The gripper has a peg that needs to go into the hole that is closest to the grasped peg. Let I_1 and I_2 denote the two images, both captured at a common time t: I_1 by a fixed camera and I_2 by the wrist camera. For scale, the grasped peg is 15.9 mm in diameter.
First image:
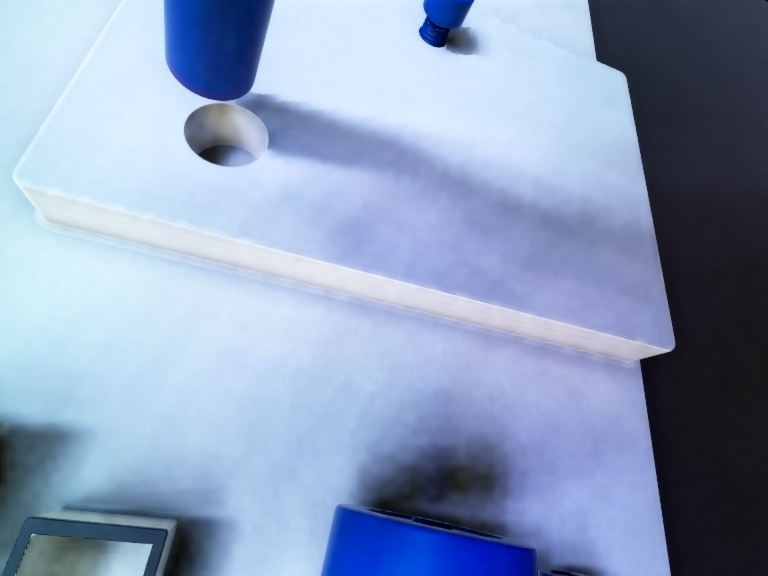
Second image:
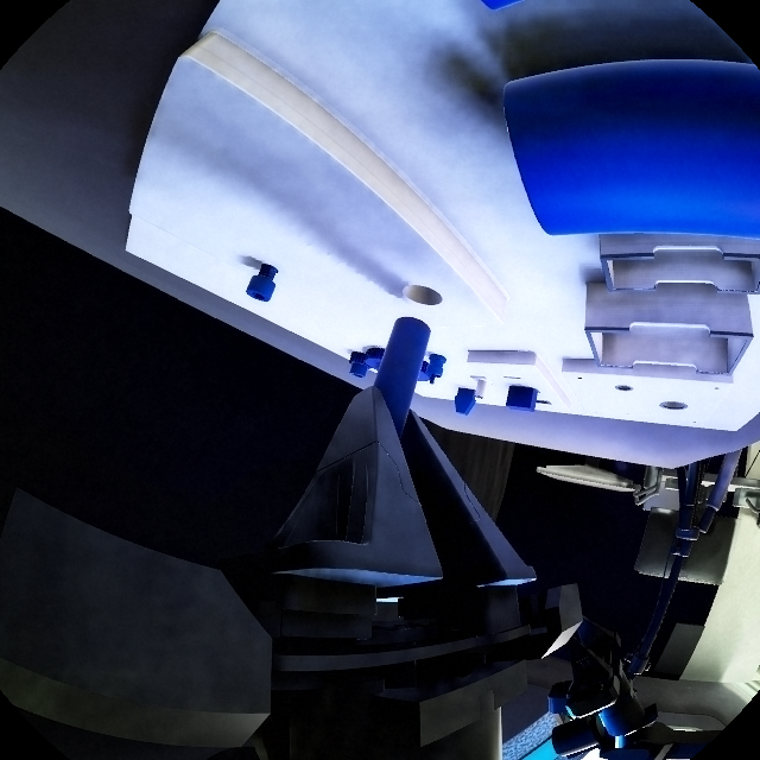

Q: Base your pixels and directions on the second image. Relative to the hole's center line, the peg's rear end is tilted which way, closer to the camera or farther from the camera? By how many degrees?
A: 11° closer
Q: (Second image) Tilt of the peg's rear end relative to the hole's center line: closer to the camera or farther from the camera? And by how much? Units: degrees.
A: 11° closer
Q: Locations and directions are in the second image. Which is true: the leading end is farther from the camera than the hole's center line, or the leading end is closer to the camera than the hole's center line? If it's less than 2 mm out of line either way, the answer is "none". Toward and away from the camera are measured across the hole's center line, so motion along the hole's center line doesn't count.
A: Farther
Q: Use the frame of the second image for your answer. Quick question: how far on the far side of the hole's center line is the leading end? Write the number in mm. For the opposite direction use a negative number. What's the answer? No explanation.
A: +5.6
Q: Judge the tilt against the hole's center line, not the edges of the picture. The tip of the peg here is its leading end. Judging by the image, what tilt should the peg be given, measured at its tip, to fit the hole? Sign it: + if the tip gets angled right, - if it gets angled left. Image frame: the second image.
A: -2°
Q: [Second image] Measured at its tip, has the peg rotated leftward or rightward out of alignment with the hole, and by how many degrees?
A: Rightward, 2°
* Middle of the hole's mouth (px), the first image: (227, 133)
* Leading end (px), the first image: (211, 65)
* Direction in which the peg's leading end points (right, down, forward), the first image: [-0.44, 0.23, 0.87]
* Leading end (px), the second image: (412, 327)
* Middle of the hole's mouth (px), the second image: (422, 295)
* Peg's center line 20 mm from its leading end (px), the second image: (400, 368)
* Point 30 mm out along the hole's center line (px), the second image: (404, 362)
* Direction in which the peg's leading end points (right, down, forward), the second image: [0.29, -0.89, 0.36]
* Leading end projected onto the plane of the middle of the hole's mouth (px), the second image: (419, 300)
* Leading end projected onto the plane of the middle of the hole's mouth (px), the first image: (215, 113)
